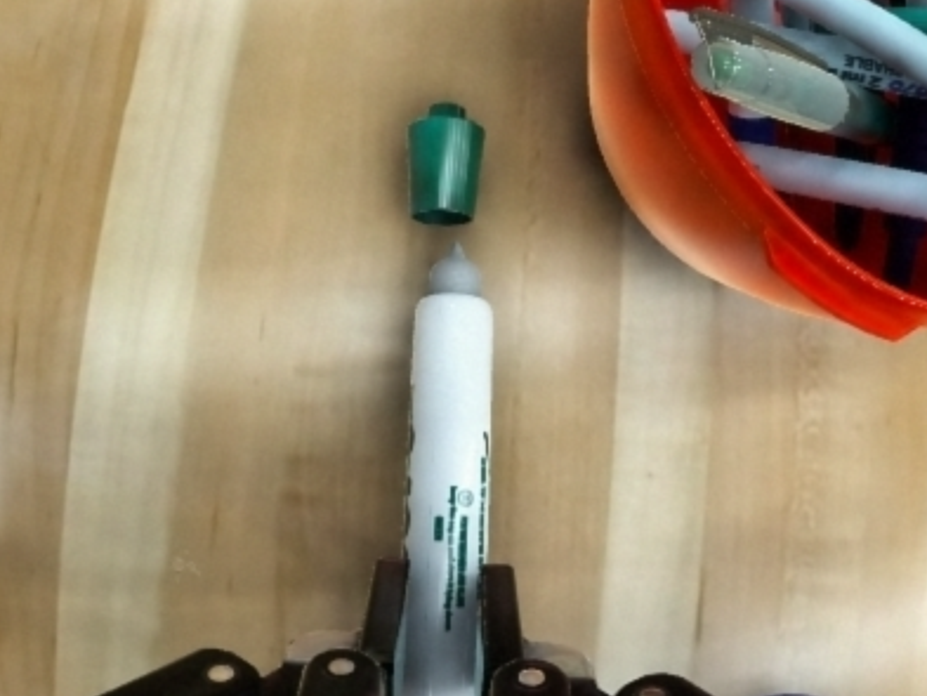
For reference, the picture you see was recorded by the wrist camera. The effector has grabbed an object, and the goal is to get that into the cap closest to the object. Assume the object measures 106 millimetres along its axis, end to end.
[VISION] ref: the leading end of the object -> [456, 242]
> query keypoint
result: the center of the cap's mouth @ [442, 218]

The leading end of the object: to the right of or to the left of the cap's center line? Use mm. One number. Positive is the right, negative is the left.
3.5

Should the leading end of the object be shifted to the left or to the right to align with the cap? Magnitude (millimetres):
3.5 mm left

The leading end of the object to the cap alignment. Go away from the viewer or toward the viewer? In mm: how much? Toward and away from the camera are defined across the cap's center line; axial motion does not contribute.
Unclear from this view: probably between 8.0 mm toward and 2.0 mm away. I'd look again from closer, or from another side.

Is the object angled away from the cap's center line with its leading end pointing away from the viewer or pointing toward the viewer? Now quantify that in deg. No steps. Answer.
9.2 degrees away

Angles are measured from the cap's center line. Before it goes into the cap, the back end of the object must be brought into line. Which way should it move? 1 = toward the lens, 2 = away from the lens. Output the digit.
2

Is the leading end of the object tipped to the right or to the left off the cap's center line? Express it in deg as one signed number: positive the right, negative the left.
0.0

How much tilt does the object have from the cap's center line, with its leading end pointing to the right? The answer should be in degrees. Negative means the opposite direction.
0.0
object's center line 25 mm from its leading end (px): [452, 346]
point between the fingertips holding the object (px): [442, 597]
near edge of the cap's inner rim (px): [442, 210]
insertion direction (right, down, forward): [0.04, -0.95, 0.30]
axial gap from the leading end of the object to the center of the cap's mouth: 5.7 mm
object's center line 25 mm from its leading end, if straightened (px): [452, 349]
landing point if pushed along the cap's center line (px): [457, 218]
